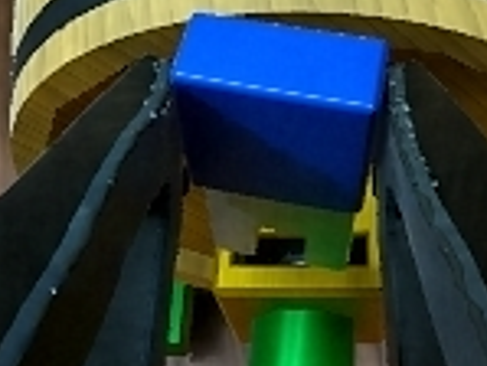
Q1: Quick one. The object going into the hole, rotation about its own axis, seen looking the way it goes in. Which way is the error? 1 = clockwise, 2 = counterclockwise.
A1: 1

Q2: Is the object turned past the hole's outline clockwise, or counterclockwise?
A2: clockwise

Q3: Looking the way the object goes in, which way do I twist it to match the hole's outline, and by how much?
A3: Counterclockwise, 8.8°

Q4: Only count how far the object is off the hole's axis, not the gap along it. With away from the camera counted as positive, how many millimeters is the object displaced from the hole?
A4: -3 mm

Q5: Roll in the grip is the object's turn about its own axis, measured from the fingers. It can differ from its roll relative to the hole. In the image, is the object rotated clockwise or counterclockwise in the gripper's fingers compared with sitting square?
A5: clockwise

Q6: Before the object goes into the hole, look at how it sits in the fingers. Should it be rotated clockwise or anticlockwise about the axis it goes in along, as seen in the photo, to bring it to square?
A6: It should be rotated anticlockwise.

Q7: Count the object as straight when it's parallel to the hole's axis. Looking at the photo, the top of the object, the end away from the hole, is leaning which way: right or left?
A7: right

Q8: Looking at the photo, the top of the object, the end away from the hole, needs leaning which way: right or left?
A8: left

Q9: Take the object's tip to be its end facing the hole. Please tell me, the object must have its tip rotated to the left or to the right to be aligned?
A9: To the right.

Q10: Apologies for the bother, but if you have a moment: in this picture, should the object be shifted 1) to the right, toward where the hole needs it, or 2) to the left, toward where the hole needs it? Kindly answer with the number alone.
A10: 1
